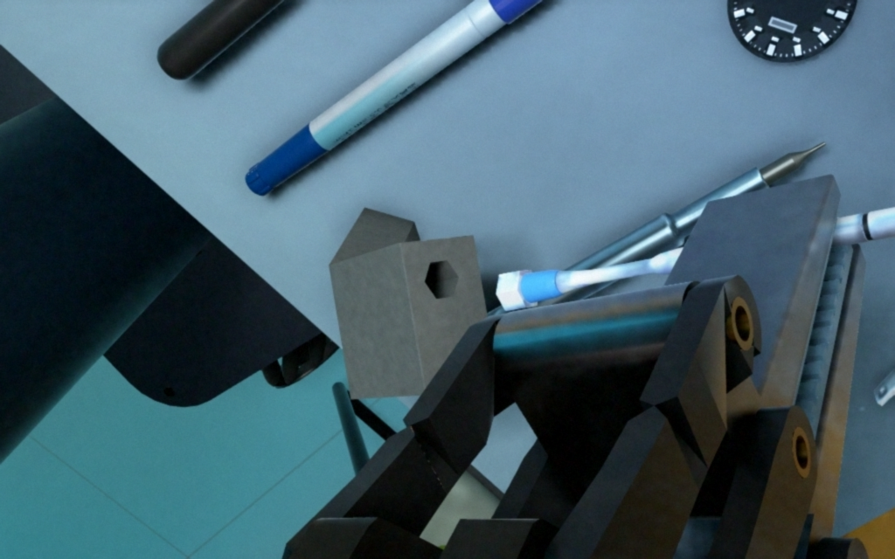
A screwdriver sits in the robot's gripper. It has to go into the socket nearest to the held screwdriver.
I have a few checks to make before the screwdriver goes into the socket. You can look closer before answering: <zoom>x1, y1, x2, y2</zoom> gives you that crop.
<zoom>350, 170, 640, 460</zoom>
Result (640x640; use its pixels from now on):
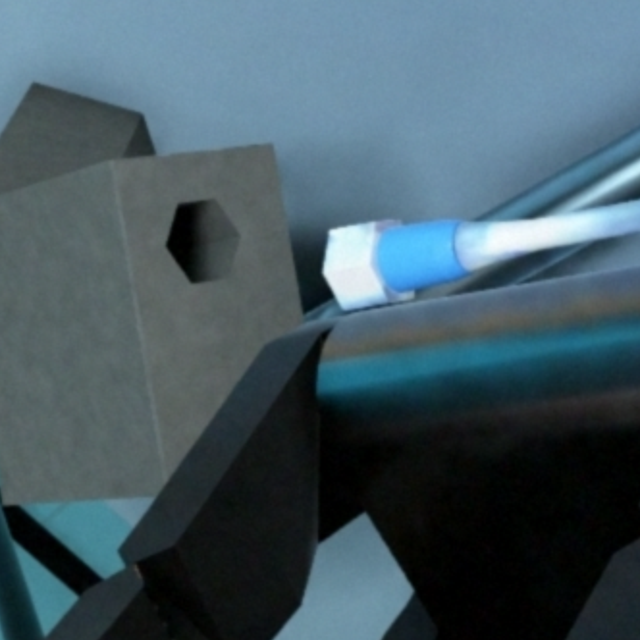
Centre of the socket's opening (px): [203, 241]
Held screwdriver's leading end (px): [348, 268]
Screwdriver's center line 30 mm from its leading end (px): [606, 222]
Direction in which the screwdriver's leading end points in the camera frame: [-0.77, 0.16, 0.62]
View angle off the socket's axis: 35°
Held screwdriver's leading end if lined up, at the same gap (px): [323, 212]
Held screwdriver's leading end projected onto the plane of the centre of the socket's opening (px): [226, 293]

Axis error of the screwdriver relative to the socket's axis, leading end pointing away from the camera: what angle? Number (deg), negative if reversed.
-16

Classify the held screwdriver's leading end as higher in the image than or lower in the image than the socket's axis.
Lower

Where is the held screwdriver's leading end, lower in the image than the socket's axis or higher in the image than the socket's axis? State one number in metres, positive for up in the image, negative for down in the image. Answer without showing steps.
-0.0062

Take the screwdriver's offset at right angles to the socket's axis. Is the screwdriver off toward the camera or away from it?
away
